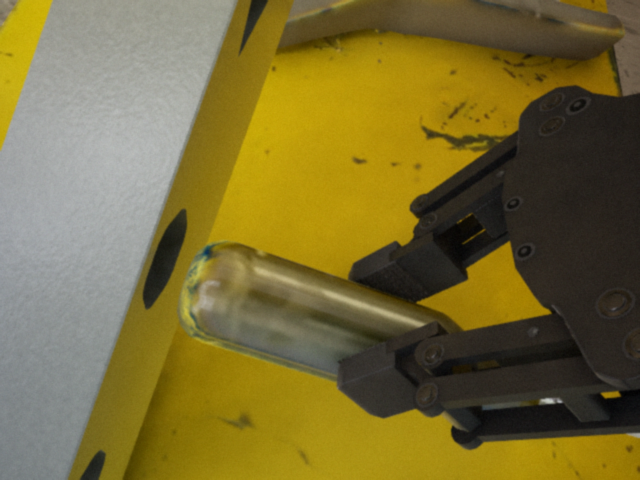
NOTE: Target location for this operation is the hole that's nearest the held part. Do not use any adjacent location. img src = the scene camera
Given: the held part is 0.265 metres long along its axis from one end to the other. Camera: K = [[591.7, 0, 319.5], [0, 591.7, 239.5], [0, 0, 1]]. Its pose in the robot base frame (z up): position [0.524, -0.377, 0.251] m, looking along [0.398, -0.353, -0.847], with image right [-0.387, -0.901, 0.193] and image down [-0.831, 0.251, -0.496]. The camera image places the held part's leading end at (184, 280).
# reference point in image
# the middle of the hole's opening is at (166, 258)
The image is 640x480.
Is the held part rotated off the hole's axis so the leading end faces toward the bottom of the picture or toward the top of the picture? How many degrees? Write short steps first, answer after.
Leading end at (184, 280)
50 mm back along its center line: (358, 336)
If it were straight, that would be at (362, 344)
The difference has a component of 6.3 px toward the top of the picture
At about 3.71 px/mm, that's 6.3 / 3.71 = 1.7 mm
Its tail end leans asin(1.7 / 50) = 2° that way, so its leading end points toward the bottom of the picture
Answer: 2° down
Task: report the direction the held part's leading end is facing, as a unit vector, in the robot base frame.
[0.56, 0.82, 0.13]
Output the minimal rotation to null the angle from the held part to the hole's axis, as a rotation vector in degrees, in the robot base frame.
[-6, 5, -6]
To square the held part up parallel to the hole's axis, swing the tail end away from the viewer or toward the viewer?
toward
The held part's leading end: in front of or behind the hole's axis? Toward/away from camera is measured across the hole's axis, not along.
in front
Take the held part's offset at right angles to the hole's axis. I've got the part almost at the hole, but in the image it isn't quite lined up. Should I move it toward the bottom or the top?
top
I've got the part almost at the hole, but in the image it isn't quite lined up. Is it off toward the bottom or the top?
bottom
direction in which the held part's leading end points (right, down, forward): [-0.93, -0.32, -0.17]
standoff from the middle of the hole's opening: 7.8 mm
